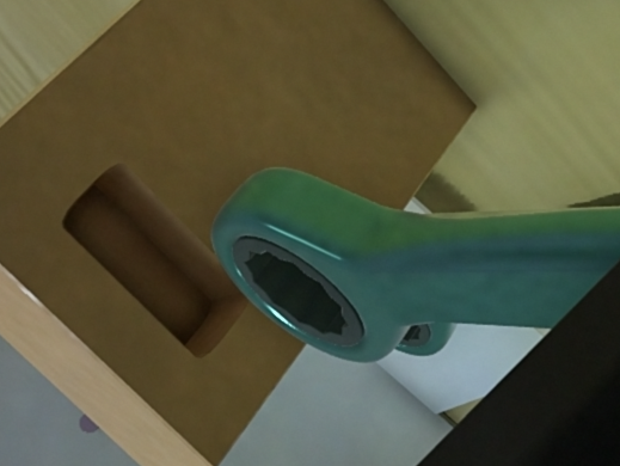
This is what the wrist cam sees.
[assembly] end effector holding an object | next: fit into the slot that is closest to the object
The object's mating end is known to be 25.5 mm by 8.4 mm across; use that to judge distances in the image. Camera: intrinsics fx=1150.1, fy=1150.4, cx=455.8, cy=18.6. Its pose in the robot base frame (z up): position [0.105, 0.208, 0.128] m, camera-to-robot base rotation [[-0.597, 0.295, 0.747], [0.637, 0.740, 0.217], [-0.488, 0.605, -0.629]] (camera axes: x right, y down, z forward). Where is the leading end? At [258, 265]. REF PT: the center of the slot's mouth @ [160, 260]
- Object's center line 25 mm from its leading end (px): [380, 267]
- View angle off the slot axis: 24°
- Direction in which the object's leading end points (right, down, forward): [-0.65, 0.15, 0.74]
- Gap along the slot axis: 34 mm
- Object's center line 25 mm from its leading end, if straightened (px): [367, 234]
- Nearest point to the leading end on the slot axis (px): [269, 222]
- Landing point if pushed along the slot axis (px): [149, 297]
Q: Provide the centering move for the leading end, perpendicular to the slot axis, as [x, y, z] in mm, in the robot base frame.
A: [0.0, -2.4, -5.0]
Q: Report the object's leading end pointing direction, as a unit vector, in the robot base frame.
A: [0.99, -0.14, -0.05]
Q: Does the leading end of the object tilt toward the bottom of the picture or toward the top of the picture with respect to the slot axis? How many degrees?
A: 9° up
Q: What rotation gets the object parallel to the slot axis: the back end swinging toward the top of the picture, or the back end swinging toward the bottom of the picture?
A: Up
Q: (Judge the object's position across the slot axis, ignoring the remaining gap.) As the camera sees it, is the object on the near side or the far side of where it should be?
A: the near side
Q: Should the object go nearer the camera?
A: No
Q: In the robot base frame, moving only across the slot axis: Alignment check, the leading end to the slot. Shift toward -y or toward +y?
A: -y
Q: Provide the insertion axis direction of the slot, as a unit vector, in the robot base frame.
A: [1.00, 0.00, 0.00]
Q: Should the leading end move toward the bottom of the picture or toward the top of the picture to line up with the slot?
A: Up
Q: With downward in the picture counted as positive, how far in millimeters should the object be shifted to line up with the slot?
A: -5 mm
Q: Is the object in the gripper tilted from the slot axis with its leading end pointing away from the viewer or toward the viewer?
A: Toward
